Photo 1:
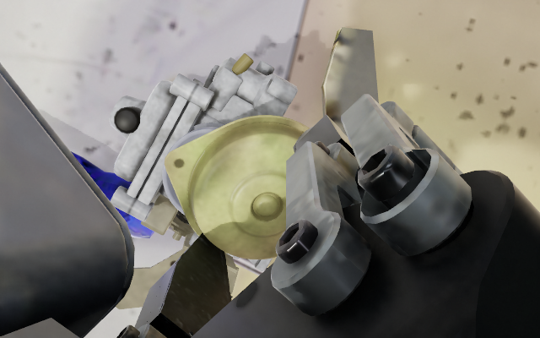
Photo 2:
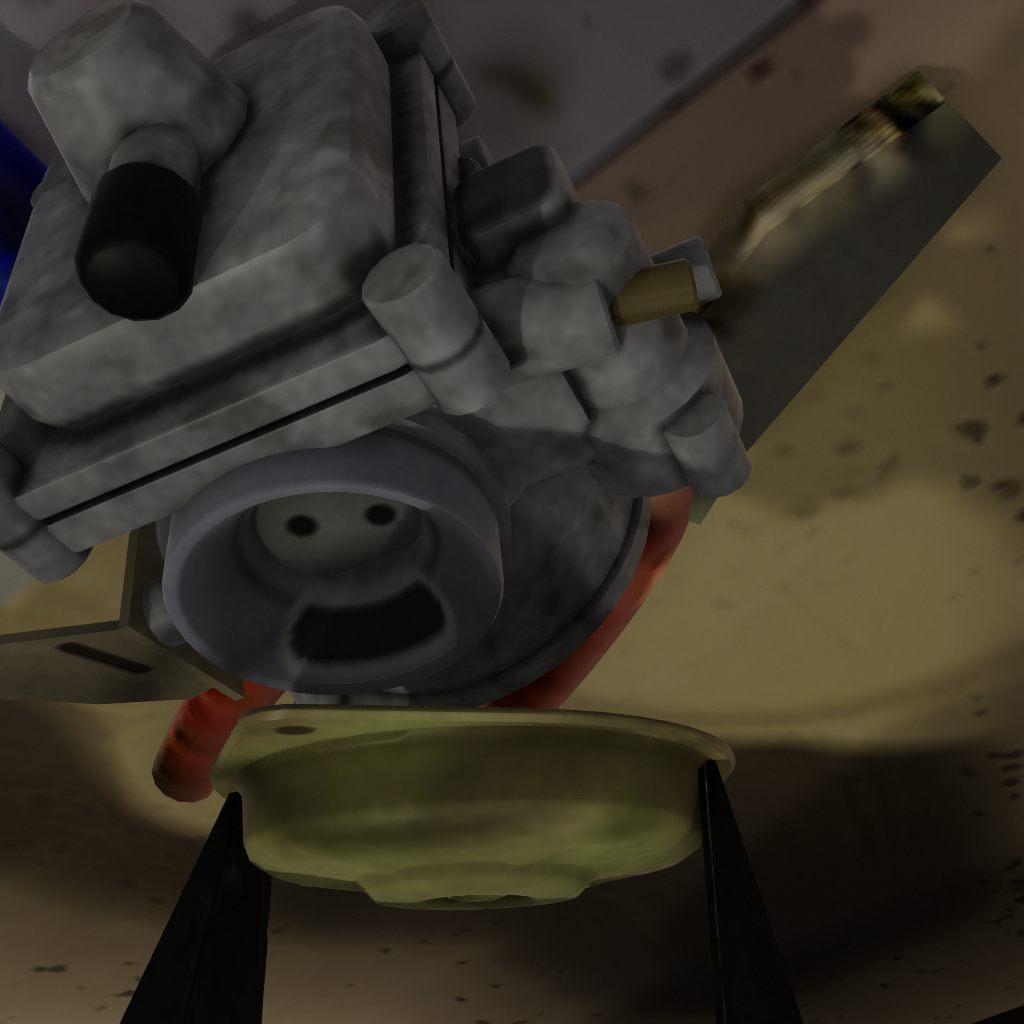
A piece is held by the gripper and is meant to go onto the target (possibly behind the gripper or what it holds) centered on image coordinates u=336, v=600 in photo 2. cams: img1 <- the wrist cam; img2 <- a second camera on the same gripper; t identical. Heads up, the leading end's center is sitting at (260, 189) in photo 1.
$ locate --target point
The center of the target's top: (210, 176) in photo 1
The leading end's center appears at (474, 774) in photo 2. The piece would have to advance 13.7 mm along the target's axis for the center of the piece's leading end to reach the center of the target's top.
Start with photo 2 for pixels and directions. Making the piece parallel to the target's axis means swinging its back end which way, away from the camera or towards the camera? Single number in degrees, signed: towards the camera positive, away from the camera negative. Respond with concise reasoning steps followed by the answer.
If it were straight, the piece would be seen about 59° from end-on
It's seen about 78° from end-on
Its back end leans 78 - 59 = 19° away from the camera, so its leading end points towards the camera
So: 19
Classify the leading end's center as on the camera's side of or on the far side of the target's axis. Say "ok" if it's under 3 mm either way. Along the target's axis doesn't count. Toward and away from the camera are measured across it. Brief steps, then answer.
Leading end at (474, 774), target at (336, 600)
Gap along the axis ≈ 13.7 mm
Pushed straight on, it lands at (466, 664)
Its miss has a component of 69.6 px away from the camera
Scale that way ≈ 5.78 px/mm
Offset = 69.6 / 5.78 = 12.0 mm
So: far side
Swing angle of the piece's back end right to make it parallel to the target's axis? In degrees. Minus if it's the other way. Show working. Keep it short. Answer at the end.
Leading end at (474, 774)
10 mm back along its center line: (477, 876)
If it were straight, that would be at (481, 866)
The difference has a component of 3.2 px left
At about 10.27 px/mm, that's 3.2 / 10.27 = 0.3 mm
Its back end leans asin(0.3 / 10) = 2° that way, so its leading end points right
So: 2
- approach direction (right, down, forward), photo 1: [-0.03, -0.14, 0.99]
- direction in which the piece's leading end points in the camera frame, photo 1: [-0.18, -0.41, 0.89]
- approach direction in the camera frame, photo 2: [-0.09, -0.73, 0.68]
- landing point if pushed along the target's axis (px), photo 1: (260, 183)
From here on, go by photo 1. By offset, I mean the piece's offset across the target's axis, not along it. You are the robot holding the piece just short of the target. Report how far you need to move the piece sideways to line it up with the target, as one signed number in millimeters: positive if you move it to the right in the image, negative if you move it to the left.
-17.9 mm
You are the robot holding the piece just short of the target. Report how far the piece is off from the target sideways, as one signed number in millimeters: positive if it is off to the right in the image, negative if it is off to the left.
+17.9 mm
